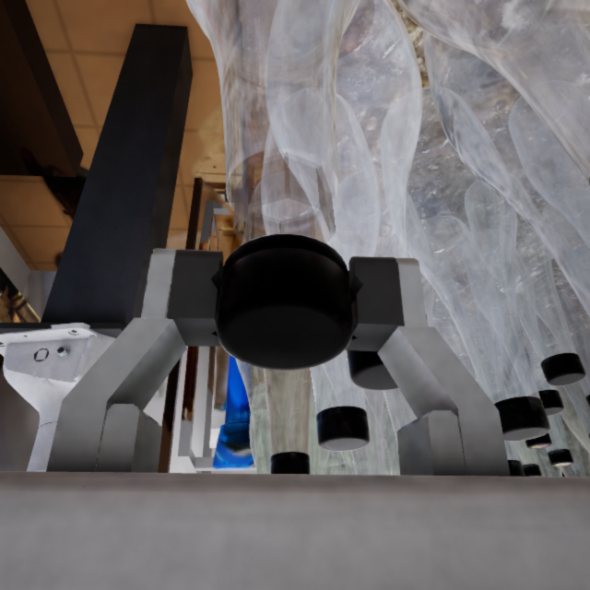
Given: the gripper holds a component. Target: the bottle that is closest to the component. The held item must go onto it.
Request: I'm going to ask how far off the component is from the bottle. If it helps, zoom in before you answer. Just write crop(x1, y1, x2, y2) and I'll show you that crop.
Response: crop(120, 130, 380, 390)
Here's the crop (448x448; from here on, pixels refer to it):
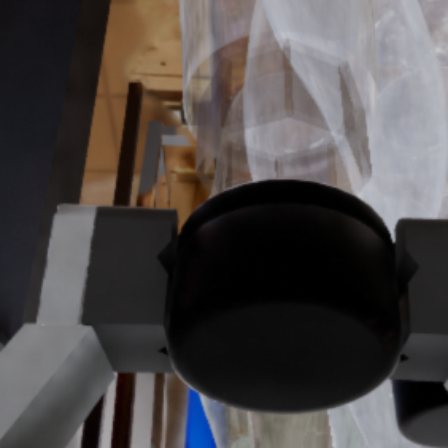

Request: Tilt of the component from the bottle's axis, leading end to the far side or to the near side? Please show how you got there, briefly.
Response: Leading end at [285, 255]
10 mm back along its center line: [285, 313]
If it were straight, that would be at [287, 316]
The difference has a component of 2.9 px to the near side
At about 3.98 px/mm, that's 2.9 / 3.98 = 0.7 mm
Its tail end leans asin(0.7 / 10) = 4° that way, so its leading end points to the far side
So: far side

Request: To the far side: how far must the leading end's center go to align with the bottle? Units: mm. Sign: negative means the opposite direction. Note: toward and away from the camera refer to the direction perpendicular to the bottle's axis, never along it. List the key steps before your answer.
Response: Leading end at [285, 255], bottle at [284, 174]
Gap along the axis ≈ 9.5 mm
Pushed straight on, it lands at [283, 202]
Its miss has a component of 27.9 px to the far side
Scale that way ≈ 4.61 px/mm
Offset = 27.9 / 4.61 = 6.1 mm
So: -6.1
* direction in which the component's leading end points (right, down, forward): [-0.01, -0.79, 0.62]
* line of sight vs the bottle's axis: 48°
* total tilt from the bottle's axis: 4°
